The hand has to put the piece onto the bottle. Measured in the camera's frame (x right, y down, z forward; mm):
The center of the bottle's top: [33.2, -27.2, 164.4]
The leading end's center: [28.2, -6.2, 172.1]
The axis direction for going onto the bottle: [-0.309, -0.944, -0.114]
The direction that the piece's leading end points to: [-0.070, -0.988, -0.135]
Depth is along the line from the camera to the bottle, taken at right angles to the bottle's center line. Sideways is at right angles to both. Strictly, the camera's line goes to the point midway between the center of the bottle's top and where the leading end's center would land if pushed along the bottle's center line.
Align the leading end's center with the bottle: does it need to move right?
yes
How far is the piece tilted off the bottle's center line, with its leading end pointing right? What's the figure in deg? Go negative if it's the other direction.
14
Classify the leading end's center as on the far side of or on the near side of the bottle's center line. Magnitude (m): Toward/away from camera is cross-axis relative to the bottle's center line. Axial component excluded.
far side, 0.0032 m
